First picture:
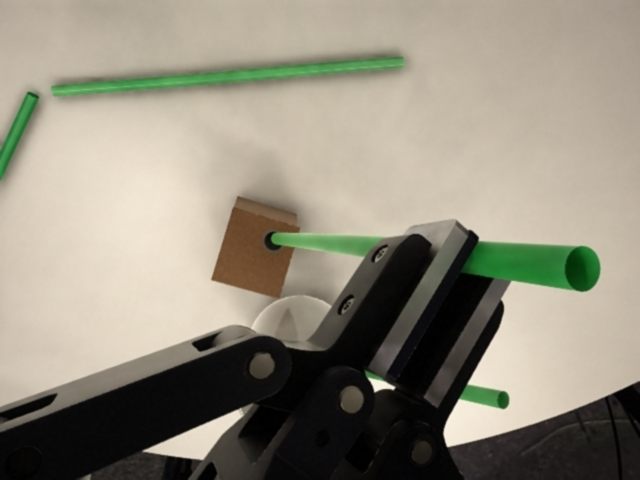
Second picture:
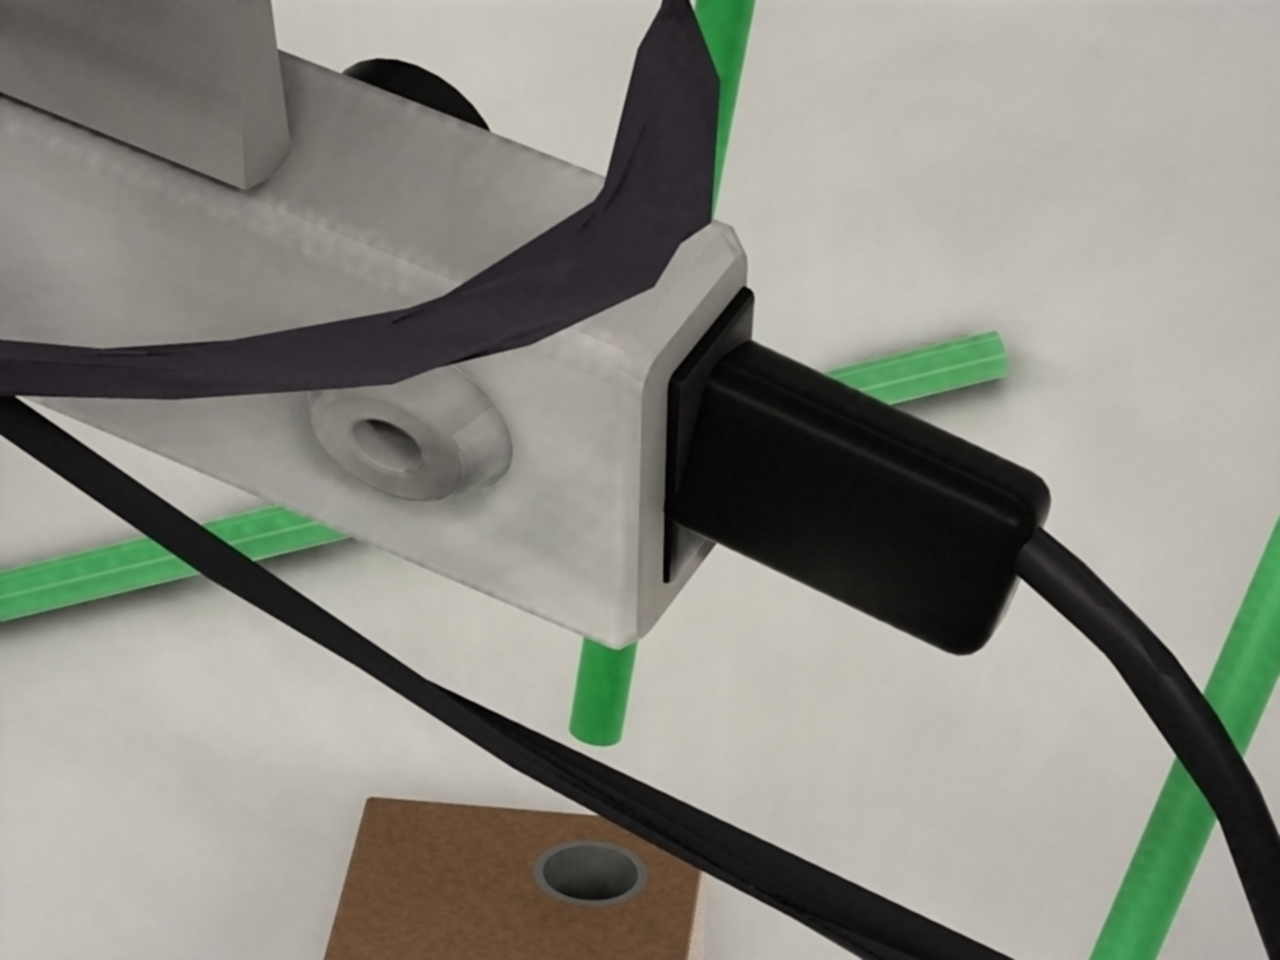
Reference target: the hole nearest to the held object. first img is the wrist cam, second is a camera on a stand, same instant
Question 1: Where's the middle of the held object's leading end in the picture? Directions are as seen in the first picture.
(276, 238)
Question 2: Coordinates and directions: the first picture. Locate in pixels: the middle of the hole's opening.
(273, 241)
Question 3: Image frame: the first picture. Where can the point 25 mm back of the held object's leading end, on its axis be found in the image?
(285, 239)
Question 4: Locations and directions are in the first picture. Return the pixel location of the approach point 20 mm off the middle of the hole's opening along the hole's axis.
(275, 241)
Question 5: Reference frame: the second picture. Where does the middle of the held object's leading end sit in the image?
(595, 731)
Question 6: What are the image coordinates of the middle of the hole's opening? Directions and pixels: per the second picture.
(590, 872)
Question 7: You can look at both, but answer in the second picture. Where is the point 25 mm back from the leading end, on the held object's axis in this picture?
(624, 577)
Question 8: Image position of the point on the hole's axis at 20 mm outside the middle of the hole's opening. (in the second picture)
(594, 754)
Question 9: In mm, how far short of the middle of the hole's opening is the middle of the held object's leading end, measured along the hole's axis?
22 mm
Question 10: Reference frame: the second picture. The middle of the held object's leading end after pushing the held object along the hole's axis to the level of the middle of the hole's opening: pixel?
(591, 863)
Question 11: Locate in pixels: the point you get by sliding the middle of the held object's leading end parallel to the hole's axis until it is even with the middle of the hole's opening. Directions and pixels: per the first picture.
(274, 238)
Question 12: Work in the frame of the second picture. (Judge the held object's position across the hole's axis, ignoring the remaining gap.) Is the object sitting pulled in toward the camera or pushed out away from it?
Pushed out away from the camera, 2 mm.
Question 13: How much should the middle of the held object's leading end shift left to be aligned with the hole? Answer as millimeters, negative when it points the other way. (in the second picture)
0
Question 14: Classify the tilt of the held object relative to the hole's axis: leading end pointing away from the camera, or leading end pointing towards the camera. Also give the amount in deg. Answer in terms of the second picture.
1° towards
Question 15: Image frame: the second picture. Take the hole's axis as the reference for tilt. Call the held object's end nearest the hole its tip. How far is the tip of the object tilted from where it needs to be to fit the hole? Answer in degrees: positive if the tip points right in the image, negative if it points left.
-8°
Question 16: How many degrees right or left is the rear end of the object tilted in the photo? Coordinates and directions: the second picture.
8° right.
